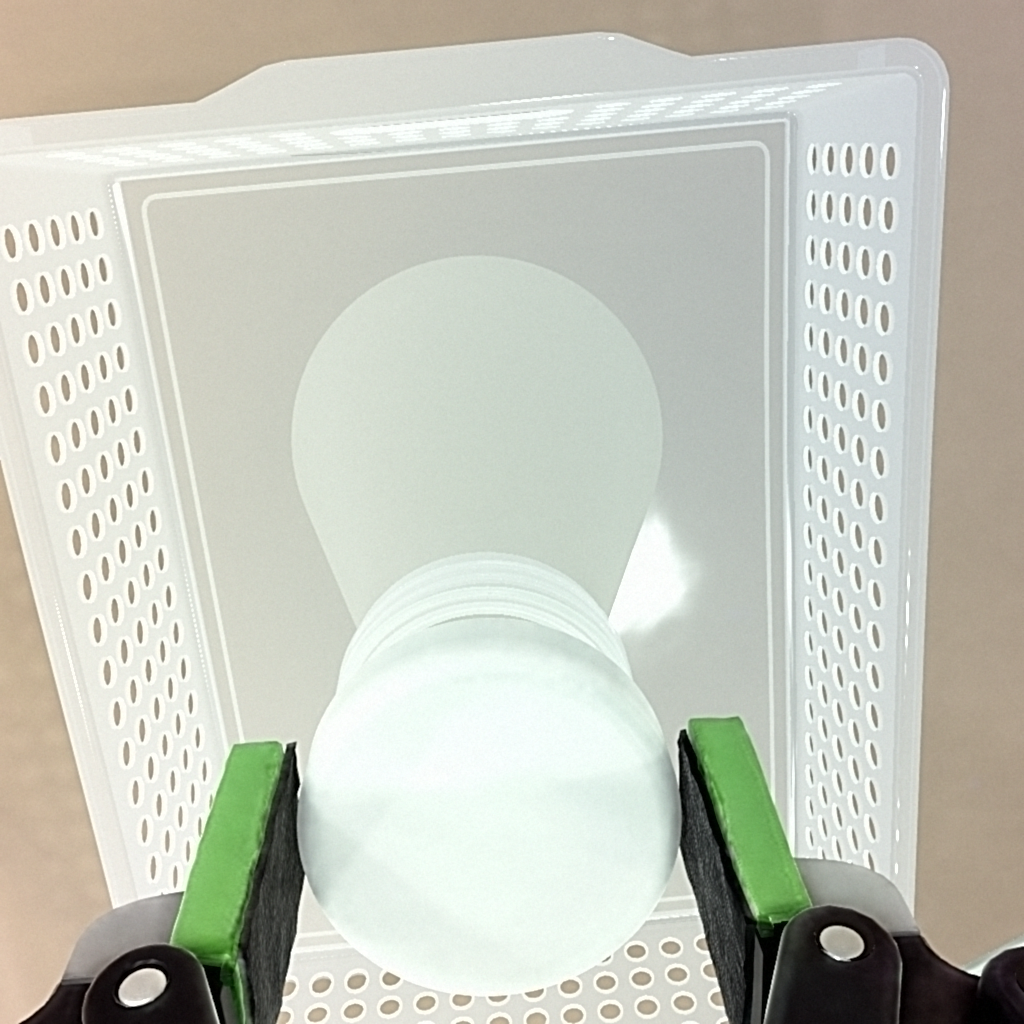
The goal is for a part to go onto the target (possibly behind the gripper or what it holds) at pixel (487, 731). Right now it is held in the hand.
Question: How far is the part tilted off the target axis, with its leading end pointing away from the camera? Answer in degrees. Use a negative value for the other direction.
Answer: 4
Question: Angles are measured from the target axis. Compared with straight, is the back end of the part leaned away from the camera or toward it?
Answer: Toward the camera
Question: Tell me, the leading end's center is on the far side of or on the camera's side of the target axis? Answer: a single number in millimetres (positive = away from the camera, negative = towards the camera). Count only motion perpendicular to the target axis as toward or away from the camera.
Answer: 7
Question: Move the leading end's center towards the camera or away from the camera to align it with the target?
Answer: towards
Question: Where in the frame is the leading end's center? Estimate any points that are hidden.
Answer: [489, 784]
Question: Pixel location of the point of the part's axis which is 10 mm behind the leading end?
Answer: [490, 821]
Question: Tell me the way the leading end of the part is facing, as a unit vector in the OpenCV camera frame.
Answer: [-0.04, -0.26, 0.96]
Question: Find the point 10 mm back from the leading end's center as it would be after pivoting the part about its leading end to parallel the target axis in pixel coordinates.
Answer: [490, 825]
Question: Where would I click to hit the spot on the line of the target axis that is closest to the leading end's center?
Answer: [487, 744]
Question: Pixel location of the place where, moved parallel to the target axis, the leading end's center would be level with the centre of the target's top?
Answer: [488, 771]
